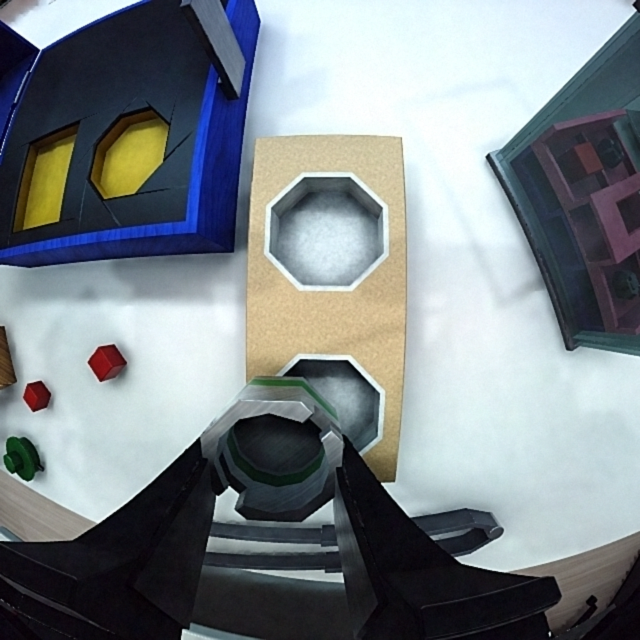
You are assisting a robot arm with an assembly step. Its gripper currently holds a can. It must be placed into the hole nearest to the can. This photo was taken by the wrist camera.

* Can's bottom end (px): [279, 429]
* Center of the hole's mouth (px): [323, 414]
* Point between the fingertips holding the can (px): [276, 444]
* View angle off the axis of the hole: 19 degrees
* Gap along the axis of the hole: 7 mm
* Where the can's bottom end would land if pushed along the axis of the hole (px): [282, 423]
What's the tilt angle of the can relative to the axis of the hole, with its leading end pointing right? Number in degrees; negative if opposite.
-5
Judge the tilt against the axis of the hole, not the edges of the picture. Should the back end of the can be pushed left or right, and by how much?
Left, 5°
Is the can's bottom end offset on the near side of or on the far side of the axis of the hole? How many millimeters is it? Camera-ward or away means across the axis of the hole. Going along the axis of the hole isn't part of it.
Far side, 9 mm
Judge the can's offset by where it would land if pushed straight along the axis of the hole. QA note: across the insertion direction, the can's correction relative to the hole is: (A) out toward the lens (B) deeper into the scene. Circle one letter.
A
